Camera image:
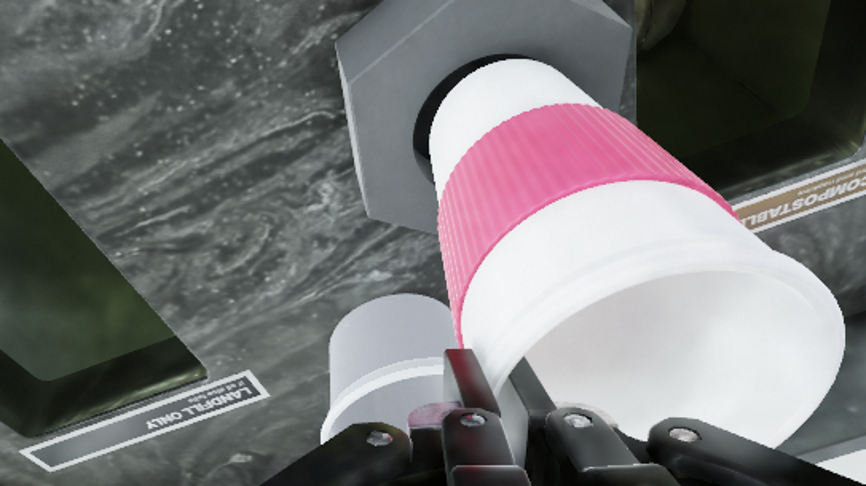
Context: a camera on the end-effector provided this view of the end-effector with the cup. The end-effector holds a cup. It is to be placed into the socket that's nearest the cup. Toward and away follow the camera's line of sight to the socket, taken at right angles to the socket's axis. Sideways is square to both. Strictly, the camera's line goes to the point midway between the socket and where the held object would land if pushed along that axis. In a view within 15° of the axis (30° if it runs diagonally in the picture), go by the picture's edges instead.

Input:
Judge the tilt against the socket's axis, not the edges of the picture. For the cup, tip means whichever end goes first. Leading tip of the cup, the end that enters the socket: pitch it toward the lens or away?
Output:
Toward the lens

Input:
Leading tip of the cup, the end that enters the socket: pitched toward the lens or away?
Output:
Away

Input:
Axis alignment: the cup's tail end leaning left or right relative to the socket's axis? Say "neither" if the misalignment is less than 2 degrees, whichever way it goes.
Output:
neither
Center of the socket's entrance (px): (490, 131)
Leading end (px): (504, 136)
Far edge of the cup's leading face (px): (535, 191)
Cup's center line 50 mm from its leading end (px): (535, 191)
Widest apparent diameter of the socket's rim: 165 px
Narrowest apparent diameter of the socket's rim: 130 px
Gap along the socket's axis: 9.2 mm
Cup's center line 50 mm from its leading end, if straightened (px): (544, 202)
